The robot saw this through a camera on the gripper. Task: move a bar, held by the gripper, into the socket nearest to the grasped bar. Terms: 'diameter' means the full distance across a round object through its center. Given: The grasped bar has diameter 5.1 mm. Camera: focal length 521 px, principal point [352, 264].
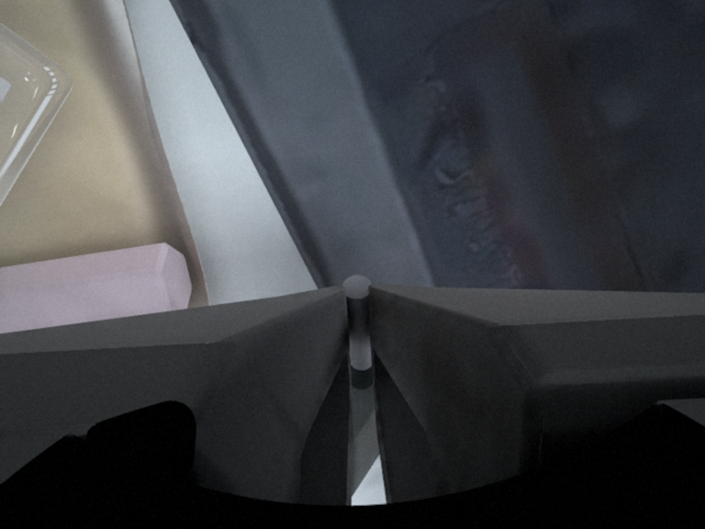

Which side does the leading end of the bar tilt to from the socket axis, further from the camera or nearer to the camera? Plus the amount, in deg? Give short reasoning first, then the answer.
If it were straight, the bar would be seen about 27° from end-on
It's seen about 27° from end-on
Its tail end leans 27 - 27 = 0°
Answer: 0°

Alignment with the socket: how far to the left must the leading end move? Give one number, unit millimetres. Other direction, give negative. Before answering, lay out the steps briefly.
Leading end at [361, 359], socket at [361, 376]
Gap along the axis ≈ 4.8 mm
Pushed straight in, it lands at [362, 369]
Its miss has a component of 1.8 px to the right
Scale that way ≈ 4.61 px/mm
Offset = 1.8 / 4.61 = 0.4 mm
Answer: +0.4

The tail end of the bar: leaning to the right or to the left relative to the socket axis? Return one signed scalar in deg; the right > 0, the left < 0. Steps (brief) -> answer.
Leading end at [361, 359]
20 mm back along its center line: [358, 307]
If it were straight, that would be at [356, 309]
The difference has a component of 1.4 px to the right
At about 5.55 px/mm, that's 1.4 / 5.55 = 0.3 mm
Its tail end leans asin(0.3 / 20) = 1° that way, so its leading end points to the left
Answer: +1

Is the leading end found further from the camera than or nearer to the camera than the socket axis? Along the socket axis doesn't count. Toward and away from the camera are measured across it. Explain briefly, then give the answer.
Leading end at [361, 359], socket at [361, 376]
Gap along the axis ≈ 4.8 mm
Pushed straight in, it lands at [362, 369]
Its miss has a component of 7.3 px further from the camera
Scale that way ≈ 4.26 px/mm
Offset = 7.3 / 4.26 = 1.7 mm
Answer: further
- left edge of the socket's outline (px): [348, 378]
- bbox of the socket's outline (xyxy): [348, 364, 374, 389]
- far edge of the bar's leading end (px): [360, 348]
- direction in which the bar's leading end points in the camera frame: [0.05, 0.61, 0.79]
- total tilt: 1°
